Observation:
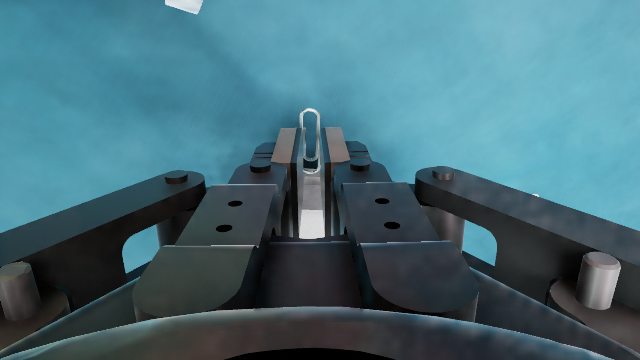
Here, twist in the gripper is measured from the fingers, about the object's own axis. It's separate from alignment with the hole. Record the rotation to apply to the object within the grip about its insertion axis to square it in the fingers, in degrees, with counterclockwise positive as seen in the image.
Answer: +6°
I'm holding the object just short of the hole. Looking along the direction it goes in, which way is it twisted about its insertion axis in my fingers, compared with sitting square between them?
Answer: Clockwise
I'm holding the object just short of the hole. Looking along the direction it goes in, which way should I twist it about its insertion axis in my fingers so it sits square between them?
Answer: Counterclockwise
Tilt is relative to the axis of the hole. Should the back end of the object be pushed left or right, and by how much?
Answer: Right, 13°
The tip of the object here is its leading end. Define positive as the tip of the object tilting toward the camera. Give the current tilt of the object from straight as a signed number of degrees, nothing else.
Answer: 4
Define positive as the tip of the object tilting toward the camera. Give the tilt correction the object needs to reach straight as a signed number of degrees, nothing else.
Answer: -4
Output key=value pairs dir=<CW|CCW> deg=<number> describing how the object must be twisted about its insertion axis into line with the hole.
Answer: dir=CCW deg=14
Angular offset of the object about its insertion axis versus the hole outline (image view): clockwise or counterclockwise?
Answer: clockwise
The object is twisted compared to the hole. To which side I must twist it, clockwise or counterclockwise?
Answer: Counterclockwise
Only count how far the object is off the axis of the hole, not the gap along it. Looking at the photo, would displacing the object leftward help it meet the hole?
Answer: No
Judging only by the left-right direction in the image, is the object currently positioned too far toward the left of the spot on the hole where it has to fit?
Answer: Yes
